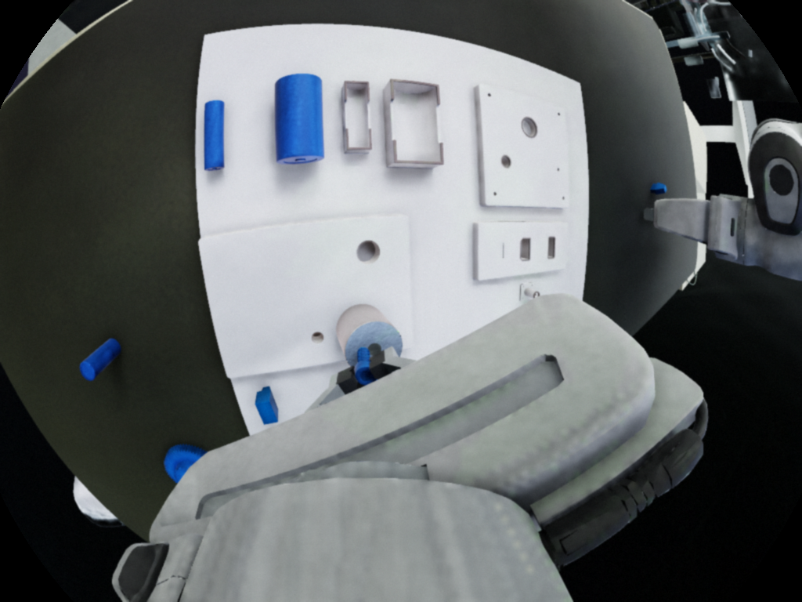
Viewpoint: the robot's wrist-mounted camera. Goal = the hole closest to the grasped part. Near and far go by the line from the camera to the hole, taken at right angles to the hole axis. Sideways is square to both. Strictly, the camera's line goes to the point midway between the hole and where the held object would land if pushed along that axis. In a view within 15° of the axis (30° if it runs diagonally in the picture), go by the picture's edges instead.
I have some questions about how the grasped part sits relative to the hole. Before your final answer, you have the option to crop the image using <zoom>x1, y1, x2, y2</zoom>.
<zoom>320, 310, 420, 410</zoom>
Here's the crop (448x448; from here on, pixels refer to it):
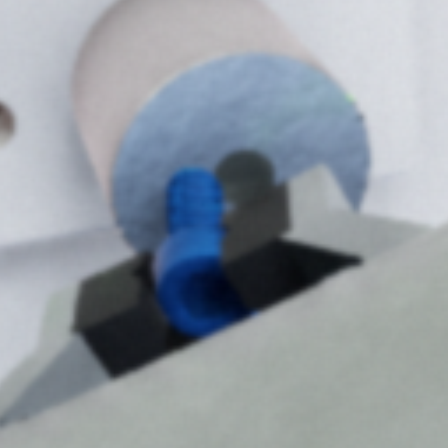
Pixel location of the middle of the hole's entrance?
(244, 178)
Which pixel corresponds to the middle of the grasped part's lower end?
(194, 191)
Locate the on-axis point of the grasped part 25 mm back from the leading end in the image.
(205, 285)
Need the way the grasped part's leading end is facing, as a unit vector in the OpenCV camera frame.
[-0.17, -0.32, 0.93]
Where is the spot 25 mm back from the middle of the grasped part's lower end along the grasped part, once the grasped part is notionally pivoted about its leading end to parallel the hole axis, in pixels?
(239, 273)
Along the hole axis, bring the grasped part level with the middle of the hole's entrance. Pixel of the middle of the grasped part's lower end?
(192, 188)
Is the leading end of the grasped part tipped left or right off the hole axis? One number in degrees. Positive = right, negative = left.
10
